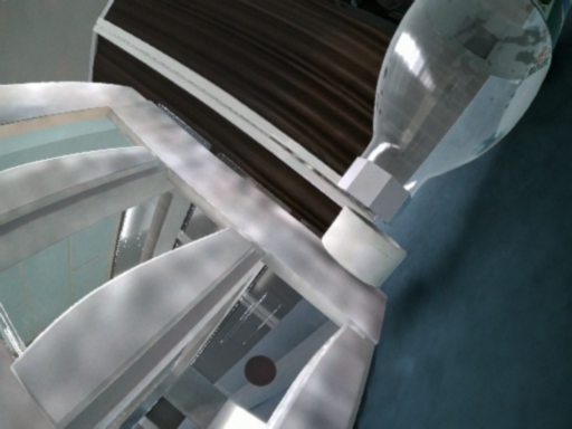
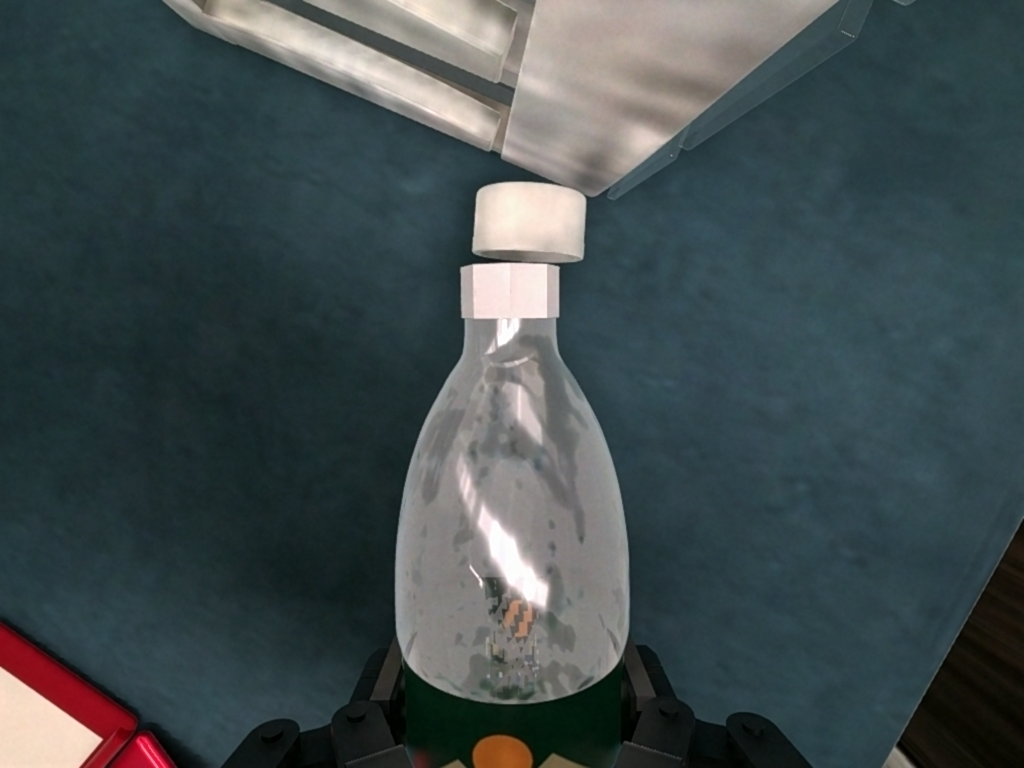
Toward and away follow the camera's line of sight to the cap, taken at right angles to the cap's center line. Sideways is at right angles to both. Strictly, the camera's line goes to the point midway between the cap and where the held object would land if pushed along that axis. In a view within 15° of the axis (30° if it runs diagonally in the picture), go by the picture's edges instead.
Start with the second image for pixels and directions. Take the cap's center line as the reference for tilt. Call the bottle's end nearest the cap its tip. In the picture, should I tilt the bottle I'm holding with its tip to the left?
No
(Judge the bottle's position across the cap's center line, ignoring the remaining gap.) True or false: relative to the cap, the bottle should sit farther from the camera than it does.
True
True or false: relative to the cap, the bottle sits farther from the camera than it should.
False
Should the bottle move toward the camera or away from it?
away
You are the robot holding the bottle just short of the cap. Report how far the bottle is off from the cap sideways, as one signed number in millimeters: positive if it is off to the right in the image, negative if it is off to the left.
-5 mm
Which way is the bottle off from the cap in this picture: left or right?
left
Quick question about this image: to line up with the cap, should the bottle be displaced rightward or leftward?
It should be displaced rightward.
